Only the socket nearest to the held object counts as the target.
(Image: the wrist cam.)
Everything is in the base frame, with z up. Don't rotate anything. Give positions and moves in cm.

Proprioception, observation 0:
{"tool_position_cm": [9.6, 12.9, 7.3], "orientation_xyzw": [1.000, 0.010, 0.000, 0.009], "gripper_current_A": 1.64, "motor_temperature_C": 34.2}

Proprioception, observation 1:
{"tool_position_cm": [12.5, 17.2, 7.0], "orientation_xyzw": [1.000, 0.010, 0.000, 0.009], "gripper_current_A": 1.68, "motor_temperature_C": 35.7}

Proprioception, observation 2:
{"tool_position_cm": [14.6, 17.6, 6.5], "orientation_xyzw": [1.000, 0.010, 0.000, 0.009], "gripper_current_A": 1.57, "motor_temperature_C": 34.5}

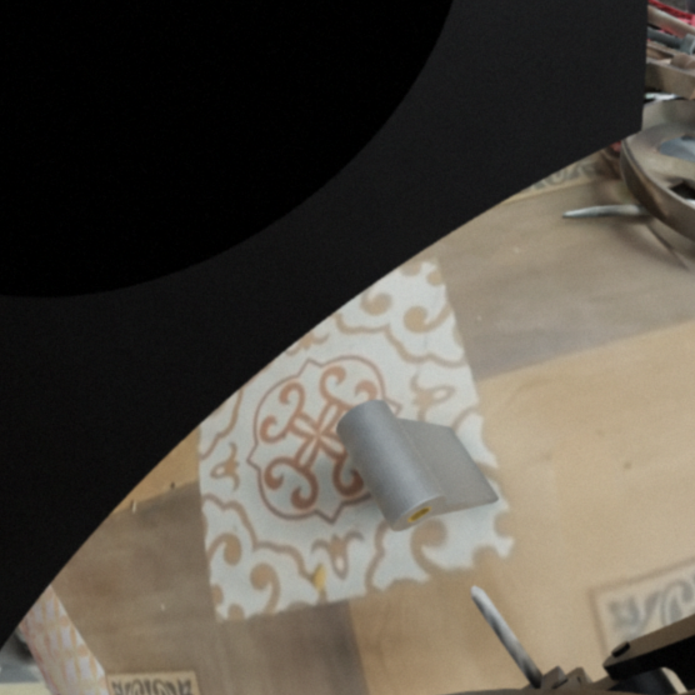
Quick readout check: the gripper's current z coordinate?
6.5

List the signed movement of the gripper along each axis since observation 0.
[5.0, 4.7, -0.8]
